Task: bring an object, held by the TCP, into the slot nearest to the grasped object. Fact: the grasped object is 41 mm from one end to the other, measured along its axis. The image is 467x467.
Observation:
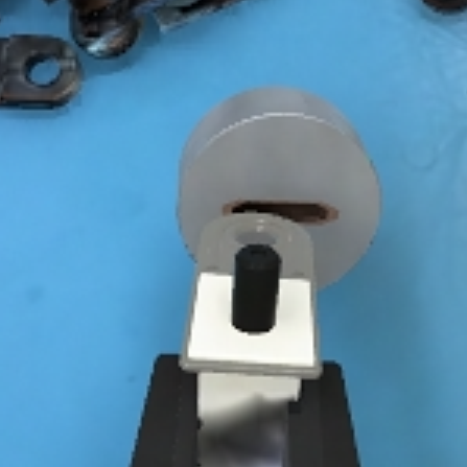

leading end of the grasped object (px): (257, 215)
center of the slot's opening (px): (280, 212)
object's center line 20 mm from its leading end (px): (254, 280)
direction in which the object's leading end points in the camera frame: [0.00, -0.49, 0.87]
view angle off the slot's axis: 26 degrees
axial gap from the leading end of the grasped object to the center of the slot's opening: 23.1 mm
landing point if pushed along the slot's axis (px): (249, 161)
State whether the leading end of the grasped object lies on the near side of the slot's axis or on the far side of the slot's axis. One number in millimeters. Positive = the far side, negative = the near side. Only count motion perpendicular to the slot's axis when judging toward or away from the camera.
-11.5
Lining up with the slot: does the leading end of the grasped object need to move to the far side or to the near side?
far side
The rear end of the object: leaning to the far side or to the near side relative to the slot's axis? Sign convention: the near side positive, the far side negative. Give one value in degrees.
-1
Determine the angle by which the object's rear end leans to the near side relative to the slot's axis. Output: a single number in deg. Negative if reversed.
-1
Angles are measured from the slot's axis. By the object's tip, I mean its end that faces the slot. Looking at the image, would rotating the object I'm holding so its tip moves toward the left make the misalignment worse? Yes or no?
No
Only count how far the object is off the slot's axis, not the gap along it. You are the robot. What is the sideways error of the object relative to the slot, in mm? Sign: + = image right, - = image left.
-4.1 mm
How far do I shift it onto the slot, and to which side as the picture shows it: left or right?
4.1 mm to the right
